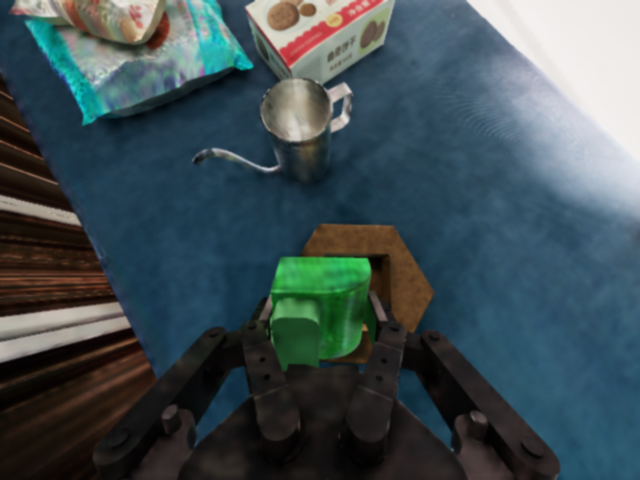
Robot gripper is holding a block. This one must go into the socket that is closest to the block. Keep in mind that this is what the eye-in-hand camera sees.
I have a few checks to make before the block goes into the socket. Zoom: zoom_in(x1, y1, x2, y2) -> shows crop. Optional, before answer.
zoom_in(220, 170, 460, 410)
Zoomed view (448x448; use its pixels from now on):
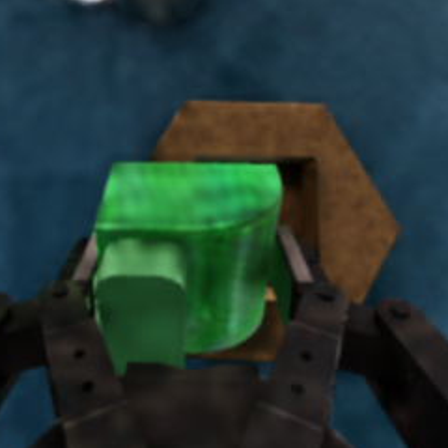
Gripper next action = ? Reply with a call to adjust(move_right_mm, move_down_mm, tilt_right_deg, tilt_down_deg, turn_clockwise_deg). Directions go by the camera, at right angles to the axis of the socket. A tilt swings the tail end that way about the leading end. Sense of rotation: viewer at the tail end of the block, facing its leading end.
adjust(29.9, 0.6, 0, -39, 0)
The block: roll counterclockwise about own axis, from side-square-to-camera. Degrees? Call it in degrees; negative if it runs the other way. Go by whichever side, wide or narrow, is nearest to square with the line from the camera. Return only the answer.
-0.9
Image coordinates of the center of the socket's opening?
[254, 225]
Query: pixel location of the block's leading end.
[193, 228]
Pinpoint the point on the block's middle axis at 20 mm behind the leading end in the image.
[192, 265]
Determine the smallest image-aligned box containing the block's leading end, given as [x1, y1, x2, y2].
[112, 159, 277, 284]
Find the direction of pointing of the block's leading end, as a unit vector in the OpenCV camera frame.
[0.02, -0.50, 0.87]
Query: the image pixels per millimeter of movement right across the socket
2.0
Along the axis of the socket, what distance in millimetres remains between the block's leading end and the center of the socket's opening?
Hard to tell when looking along the axis: about 13 to 34 mm. A look from the side would settle it.
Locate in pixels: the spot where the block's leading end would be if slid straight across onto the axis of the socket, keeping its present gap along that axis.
[265, 229]
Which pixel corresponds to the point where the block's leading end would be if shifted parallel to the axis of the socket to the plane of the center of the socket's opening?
[193, 223]
